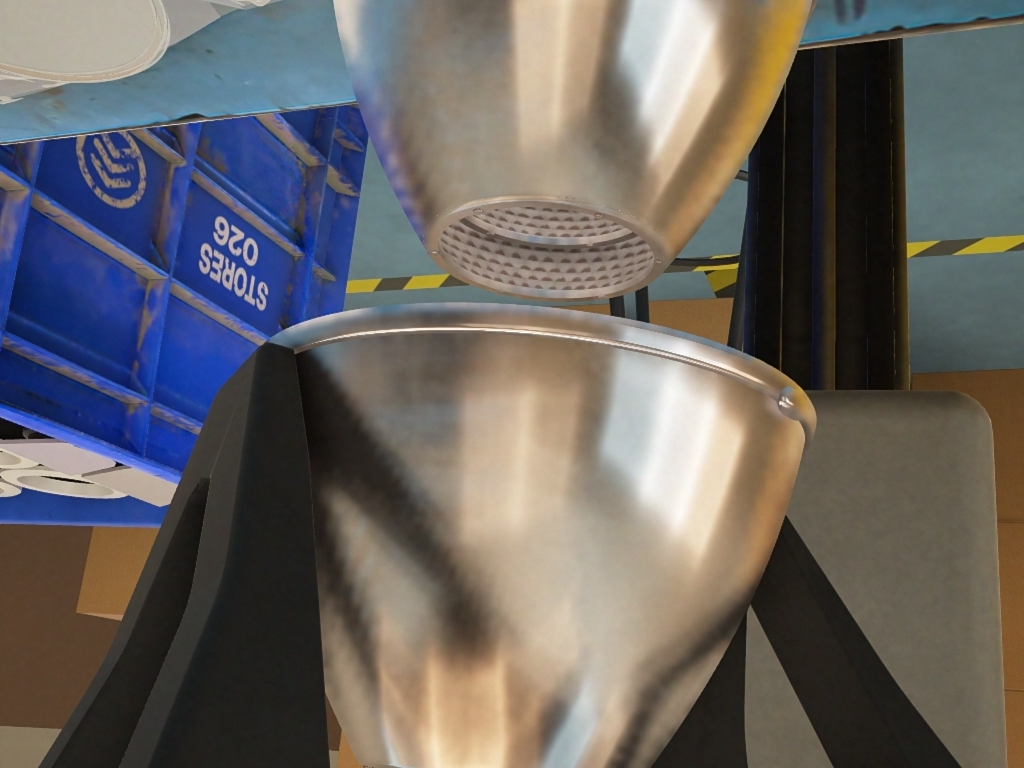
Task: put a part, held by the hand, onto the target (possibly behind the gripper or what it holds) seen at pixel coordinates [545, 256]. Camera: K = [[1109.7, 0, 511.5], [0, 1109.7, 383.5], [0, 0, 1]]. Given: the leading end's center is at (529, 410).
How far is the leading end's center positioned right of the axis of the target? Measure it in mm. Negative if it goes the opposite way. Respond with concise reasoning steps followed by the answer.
Leading end at (529, 410), target at (545, 256)
Gap along the axis ≈ 20.4 mm
Pushed straight on, it lands at (542, 265)
Its miss has a component of 2.3 px left
Scale that way ≈ 7.5 px/mm
Offset = 2.3 / 7.5 = 0.3 mm
=> -0.3
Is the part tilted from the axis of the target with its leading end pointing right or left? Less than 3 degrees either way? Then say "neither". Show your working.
Leading end at (529, 410)
30 mm back along its center line: (507, 647)
If it were straight, that would be at (508, 647)
The difference has a component of 1.6 px left
At about 8.29 px/mm, that's 1.6 / 8.29 = 0.2 mm
Its rear end leans asin(0.2 / 30) = 0° that way
=> neither
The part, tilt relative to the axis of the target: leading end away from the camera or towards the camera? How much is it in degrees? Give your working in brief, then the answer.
If it were straight, the part would be seen about 74° from end-on
It's seen about 73° from end-on
Its rear end leans 74 - 73 = 1° towards the camera, so its leading end points away from the camera
=> away, 1 degree
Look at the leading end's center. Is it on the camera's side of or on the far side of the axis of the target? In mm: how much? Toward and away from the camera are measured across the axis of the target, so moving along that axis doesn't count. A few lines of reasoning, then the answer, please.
Leading end at (529, 410), target at (545, 256)
Gap along the axis ≈ 20.4 mm
Pushed straight on, it lands at (542, 265)
Its miss has a component of 8.7 px away from the camera
Scale that way ≈ 3.06 px/mm
Offset = 8.7 / 3.06 = 2.8 mm
=> far side, 2.8 mm
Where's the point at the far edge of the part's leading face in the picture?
(524, 475)
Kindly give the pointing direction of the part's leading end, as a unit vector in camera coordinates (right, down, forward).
[0.09, -0.95, 0.31]
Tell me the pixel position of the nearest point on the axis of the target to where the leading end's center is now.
(532, 404)
